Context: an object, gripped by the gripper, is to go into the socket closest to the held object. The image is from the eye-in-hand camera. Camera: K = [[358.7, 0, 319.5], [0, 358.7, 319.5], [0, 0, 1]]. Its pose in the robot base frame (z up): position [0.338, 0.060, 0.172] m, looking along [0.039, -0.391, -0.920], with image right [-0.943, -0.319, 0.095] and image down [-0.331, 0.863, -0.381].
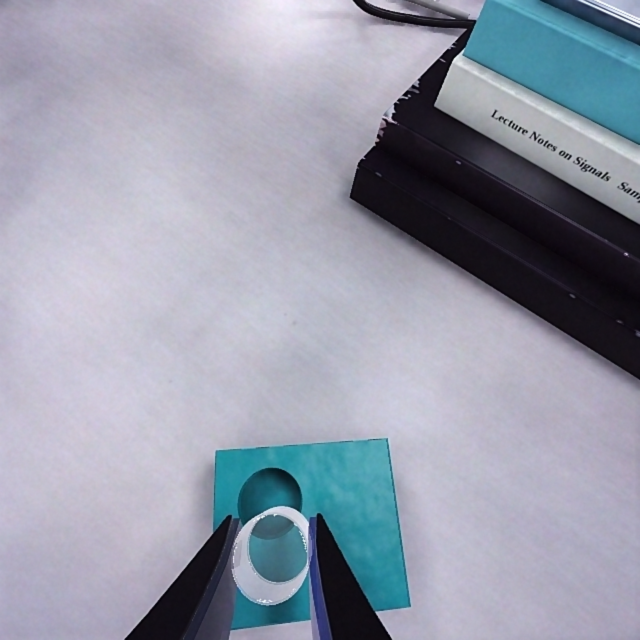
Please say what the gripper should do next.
Swing the object's rear end 5 degrees right and 3 degrees down in the image, pivoting on its leading end. Shift the object 3.9 mm left and 10.8 mm up in the image. Then slide it straight in.
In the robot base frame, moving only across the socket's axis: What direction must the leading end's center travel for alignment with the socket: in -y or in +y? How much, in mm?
-y, 9.0 mm
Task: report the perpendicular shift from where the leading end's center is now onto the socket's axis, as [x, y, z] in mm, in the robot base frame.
[7.1, -9.0, 0.0]
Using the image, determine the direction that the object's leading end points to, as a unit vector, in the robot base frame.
[-0.11, 0.03, -0.99]
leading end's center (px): [280, 544]
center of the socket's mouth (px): [270, 502]
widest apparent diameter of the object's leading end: 79 px
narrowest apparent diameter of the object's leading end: 67 px
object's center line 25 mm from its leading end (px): [270, 556]
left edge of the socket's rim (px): [237, 502]
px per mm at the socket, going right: 3.0
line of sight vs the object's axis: 8 degrees
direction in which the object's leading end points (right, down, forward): [0.00, 0.44, 0.90]
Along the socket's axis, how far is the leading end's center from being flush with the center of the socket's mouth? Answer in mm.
Hard to tell from nearly end-on: roughly 0 to 13 mm. A side view would settle it.
